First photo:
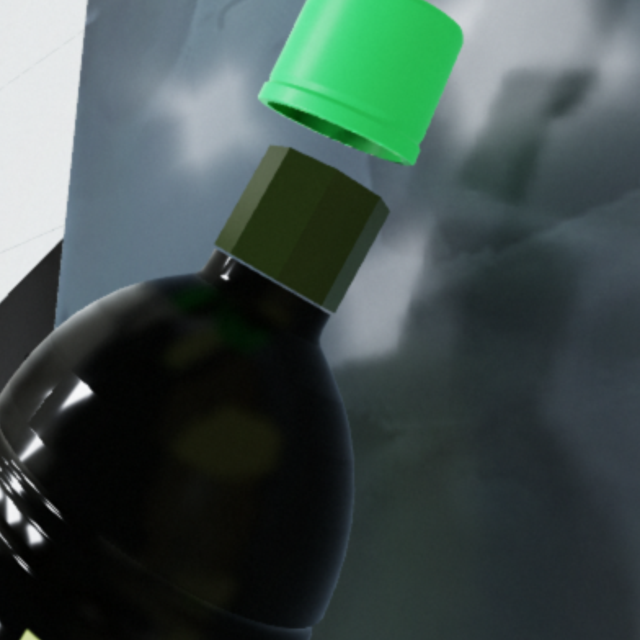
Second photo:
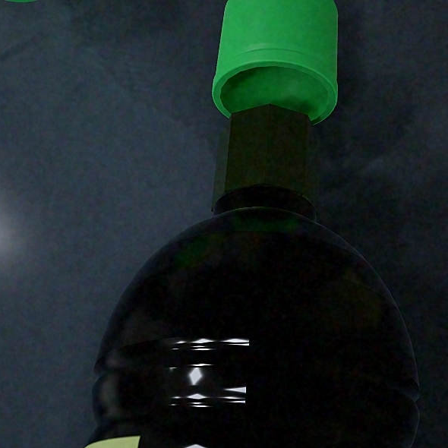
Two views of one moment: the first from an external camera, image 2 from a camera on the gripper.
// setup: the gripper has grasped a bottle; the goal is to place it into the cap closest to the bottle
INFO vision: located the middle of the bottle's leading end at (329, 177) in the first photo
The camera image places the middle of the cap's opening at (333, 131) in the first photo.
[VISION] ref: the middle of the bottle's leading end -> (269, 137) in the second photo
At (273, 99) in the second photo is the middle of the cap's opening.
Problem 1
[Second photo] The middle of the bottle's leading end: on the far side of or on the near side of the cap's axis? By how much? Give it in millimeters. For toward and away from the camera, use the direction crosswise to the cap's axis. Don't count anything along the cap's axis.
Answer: Far side, 5 mm
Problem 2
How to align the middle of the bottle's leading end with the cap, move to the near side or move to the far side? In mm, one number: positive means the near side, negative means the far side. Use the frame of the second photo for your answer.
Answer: 5
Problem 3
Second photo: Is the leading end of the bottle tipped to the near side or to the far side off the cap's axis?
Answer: Far side
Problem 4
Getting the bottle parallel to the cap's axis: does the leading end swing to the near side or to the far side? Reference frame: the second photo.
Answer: Near side
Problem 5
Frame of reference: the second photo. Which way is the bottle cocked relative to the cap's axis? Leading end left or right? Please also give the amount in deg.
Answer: Left, 1°
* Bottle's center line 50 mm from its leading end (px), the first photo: (197, 419)
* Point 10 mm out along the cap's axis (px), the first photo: (310, 181)
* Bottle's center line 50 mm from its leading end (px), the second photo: (257, 327)
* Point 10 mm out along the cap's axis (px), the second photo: (270, 136)
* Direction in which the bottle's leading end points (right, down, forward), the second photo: [0.08, -0.91, 0.40]
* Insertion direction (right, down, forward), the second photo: [0.10, -0.96, 0.28]
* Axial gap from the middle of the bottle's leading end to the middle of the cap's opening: 8 mm
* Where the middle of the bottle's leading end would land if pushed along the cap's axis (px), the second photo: (271, 109)
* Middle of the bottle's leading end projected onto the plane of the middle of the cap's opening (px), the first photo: (346, 139)
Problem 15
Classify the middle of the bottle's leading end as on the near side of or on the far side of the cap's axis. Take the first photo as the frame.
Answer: Far side
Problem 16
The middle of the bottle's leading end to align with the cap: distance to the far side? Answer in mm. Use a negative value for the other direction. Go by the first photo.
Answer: -4
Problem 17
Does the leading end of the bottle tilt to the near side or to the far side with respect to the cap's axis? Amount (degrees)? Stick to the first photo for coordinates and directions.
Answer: Far side, 6°
